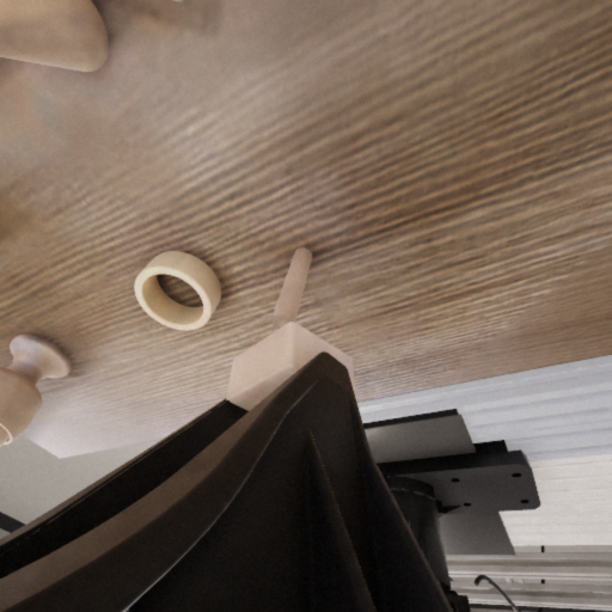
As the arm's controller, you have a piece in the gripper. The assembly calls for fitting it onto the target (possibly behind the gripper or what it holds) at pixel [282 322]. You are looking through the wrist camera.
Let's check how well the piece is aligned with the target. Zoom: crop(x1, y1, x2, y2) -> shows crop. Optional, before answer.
crop(190, 260, 380, 450)
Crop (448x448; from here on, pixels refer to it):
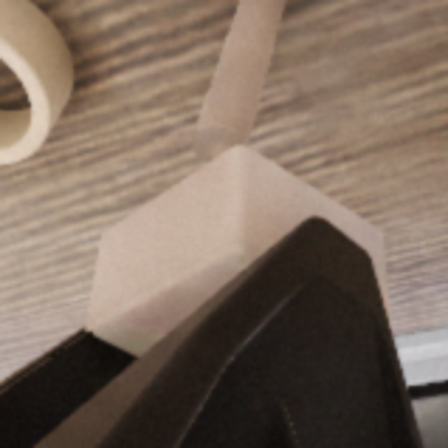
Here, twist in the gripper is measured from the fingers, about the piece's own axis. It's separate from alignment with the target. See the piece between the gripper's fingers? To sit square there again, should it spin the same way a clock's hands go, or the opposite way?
It should spin the same way as a clock's hands, by 7°.
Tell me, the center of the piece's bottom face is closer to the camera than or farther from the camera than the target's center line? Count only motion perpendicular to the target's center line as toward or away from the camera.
Farther
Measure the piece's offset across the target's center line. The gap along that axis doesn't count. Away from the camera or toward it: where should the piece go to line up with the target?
Toward it
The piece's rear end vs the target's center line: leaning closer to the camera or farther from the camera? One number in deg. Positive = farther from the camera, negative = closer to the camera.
+8
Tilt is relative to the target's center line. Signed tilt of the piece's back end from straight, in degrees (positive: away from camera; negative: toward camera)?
+8°
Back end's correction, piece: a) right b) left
b
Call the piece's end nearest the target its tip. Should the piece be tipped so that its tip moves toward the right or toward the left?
Its tip should move toward the right.
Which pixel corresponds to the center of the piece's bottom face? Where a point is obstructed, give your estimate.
(241, 233)
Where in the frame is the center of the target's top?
(218, 147)
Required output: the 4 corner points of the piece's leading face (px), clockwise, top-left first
(97, 234), (240, 140), (387, 232), (242, 305)
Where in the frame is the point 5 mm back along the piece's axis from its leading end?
(240, 264)
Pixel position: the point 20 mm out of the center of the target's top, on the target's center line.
(189, 243)
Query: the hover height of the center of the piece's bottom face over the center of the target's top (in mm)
14.3 mm
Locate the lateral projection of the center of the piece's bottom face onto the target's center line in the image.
(198, 213)
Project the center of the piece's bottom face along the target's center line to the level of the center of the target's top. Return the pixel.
(257, 166)
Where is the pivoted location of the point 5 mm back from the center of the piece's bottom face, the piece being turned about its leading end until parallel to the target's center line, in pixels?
(235, 260)
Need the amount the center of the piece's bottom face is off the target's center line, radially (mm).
6.9 mm
